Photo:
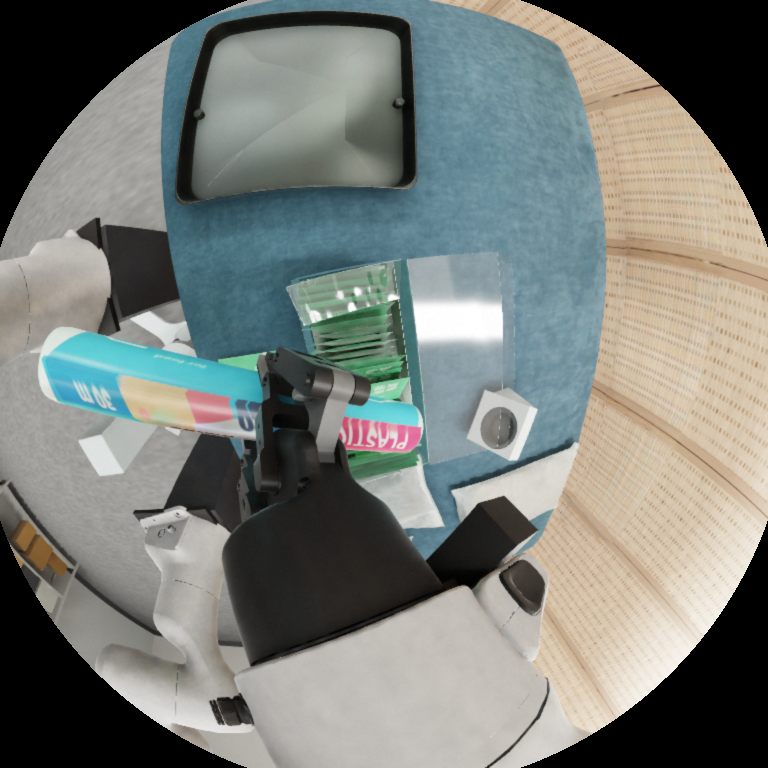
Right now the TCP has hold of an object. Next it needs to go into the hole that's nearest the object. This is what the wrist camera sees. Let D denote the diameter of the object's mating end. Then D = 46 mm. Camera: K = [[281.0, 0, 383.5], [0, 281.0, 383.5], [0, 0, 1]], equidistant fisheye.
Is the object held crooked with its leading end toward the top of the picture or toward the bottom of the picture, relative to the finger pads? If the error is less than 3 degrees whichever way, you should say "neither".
neither

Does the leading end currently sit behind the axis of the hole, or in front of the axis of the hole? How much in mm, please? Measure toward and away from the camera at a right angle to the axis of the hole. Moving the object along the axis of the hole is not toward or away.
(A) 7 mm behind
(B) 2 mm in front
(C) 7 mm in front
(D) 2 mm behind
C

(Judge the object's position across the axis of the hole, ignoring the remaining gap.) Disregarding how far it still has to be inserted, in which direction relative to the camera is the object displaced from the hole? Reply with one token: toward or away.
toward

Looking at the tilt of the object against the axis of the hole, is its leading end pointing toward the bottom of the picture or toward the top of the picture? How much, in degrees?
up, 1 degree

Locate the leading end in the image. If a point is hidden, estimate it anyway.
[406, 428]

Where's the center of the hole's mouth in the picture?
[498, 427]

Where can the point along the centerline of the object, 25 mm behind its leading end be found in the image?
[386, 425]

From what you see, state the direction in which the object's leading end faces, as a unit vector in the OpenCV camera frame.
[0.77, 0.19, 0.61]

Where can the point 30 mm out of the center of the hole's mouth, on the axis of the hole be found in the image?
[488, 426]

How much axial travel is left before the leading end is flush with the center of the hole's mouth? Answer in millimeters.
Unclear at this size: roughly 178 to 221 mm. A closer look would help.

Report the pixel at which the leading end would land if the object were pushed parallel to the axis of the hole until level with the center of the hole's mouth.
[500, 439]

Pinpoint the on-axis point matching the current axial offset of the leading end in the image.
[404, 410]

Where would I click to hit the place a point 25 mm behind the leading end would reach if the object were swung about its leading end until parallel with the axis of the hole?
[386, 425]
